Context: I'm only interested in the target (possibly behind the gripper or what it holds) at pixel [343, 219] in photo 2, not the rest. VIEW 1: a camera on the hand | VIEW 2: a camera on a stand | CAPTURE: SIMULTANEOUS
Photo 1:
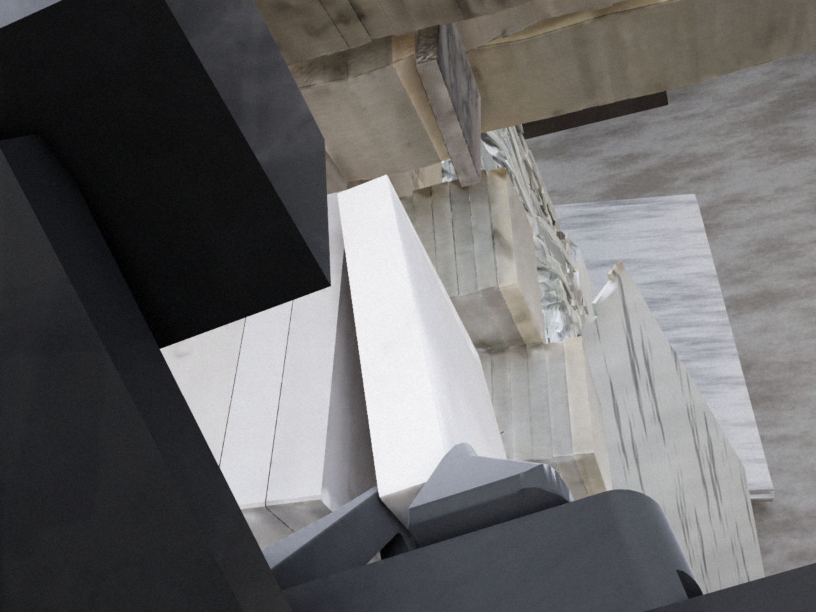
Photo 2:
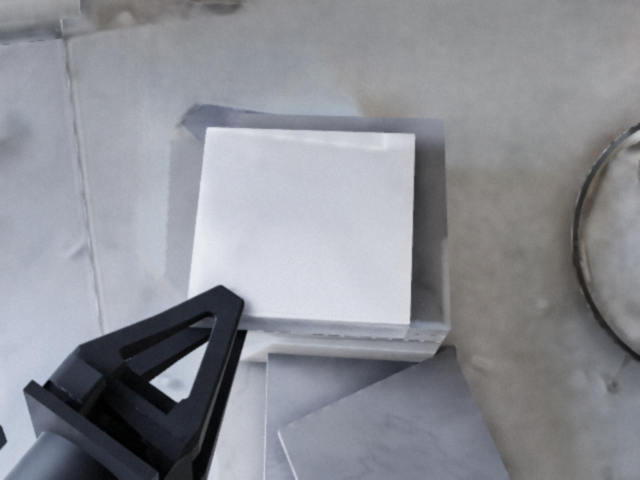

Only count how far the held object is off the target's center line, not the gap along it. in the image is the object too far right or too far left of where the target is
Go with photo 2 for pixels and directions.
too far left

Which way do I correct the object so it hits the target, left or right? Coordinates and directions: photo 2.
right

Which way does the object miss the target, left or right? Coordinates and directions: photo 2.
left

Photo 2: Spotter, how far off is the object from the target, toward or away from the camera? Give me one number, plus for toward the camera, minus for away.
+14.9 mm

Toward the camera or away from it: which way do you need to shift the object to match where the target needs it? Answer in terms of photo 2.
Away

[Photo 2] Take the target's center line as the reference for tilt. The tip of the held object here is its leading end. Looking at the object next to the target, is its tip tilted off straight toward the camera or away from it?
Its tip is tilted off toward the camera.

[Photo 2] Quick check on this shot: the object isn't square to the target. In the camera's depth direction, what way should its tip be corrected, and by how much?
Away from the camera, 11°
